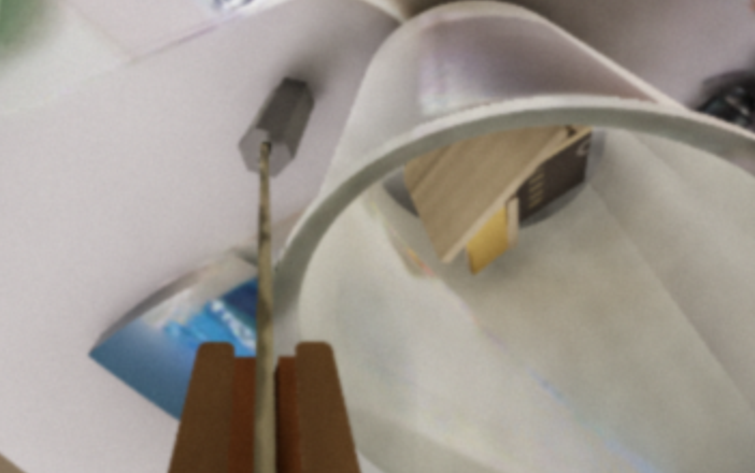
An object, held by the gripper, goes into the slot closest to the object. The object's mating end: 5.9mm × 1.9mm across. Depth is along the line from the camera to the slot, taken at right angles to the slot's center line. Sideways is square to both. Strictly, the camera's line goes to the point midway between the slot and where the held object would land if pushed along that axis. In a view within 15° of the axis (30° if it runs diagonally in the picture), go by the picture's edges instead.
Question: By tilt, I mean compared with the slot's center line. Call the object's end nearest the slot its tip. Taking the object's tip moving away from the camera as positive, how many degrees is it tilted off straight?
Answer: 10°
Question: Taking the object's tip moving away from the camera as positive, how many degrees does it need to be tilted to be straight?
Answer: -10°
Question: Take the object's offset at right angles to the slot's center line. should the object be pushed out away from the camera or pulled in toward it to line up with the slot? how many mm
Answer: pushed out away from the camera, 2.8 mm
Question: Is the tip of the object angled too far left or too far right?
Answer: Too far left
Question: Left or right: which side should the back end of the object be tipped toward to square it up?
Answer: Left
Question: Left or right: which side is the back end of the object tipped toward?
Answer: Right
